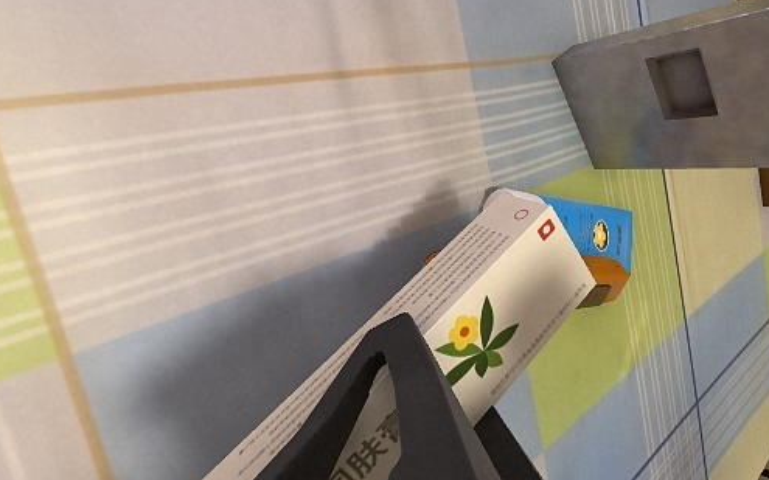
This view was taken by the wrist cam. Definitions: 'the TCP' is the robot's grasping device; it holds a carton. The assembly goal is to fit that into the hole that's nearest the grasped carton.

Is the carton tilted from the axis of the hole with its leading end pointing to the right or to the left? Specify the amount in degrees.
1° right

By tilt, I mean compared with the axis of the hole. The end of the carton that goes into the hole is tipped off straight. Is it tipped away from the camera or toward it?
toward

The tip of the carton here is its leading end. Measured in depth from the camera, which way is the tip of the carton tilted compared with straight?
Toward the camera

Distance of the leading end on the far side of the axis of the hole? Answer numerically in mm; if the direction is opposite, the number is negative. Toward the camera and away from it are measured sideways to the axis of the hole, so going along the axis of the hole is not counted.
-6

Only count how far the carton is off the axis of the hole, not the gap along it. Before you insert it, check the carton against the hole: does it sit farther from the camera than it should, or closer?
Closer
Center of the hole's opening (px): (680, 86)
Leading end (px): (548, 236)
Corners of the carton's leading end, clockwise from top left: (501, 192), (551, 204), (597, 283), (545, 262)
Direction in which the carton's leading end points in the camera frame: [0.70, -0.61, 0.36]
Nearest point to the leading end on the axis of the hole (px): (541, 242)
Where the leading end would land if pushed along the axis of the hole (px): (688, 79)
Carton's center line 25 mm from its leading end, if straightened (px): (504, 284)
